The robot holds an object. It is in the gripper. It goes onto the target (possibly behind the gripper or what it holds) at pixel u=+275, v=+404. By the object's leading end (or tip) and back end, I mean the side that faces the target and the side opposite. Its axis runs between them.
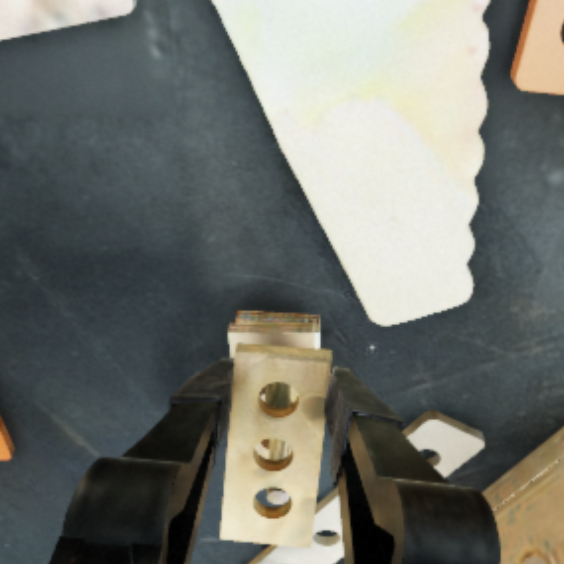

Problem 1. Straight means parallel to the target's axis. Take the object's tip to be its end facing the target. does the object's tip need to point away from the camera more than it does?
no

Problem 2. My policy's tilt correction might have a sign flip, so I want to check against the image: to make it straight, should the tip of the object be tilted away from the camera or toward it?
The tip should be tilted toward the camera.

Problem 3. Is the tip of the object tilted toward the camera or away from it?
away

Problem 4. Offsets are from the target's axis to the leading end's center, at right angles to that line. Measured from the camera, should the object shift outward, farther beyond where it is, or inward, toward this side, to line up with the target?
Outward

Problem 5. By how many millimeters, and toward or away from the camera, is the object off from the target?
14.1 mm toward the camera.

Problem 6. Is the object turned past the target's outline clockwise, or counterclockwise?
clockwise

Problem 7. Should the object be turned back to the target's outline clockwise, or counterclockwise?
counterclockwise
